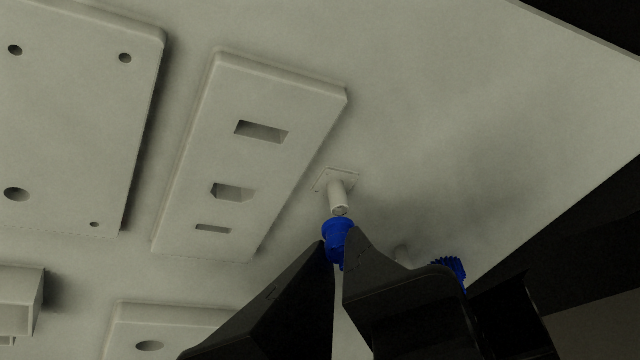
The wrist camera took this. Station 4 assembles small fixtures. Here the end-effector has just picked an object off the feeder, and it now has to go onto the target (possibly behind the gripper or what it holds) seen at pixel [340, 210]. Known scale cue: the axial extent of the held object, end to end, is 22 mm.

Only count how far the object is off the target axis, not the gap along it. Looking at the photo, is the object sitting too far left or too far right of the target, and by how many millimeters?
Too far left, 2.4 mm
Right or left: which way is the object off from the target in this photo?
It's off to the left.
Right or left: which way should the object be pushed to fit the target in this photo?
It should be pushed to the right.
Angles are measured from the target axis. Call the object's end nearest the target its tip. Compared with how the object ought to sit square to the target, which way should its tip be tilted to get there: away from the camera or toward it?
Toward it
